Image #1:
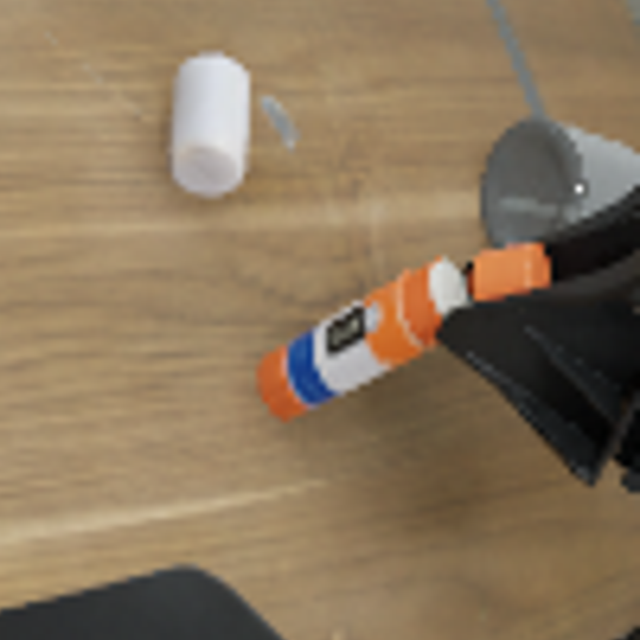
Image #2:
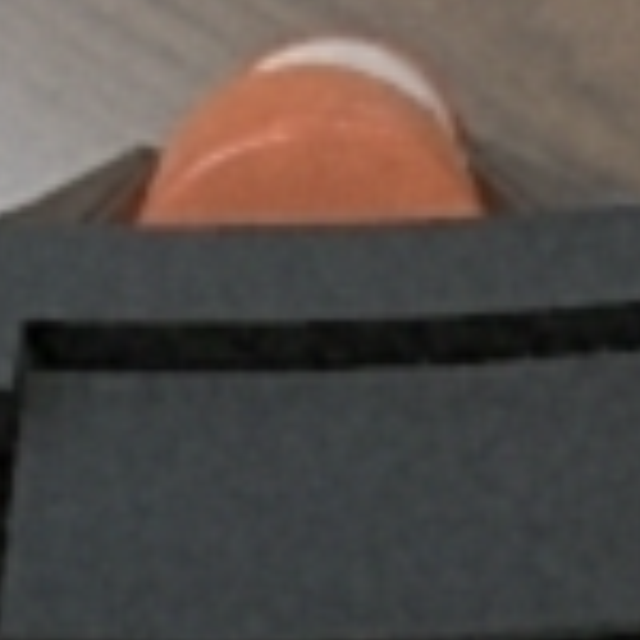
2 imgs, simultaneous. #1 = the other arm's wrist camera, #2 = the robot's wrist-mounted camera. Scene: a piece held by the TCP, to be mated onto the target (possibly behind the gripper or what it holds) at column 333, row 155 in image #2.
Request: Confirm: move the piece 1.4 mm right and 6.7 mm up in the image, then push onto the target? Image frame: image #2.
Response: Not yet. Swing the piece's rear end 2.5° left and 19.1° up in the image, pivoting on its lower end. Then make that move, and slide it straight on.
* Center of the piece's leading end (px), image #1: x=484, y=294
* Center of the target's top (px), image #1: x=452, y=290
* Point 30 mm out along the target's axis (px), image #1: x=512, y=254
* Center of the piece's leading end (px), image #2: x=312, y=214
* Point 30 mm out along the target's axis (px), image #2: x=319, y=108
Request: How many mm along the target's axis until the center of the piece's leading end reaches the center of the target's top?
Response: Hard to tell from this far: about 0 to 16 mm. A closer look would settle it.
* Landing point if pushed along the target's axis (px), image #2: x=318, y=225
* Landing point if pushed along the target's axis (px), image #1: x=460, y=308
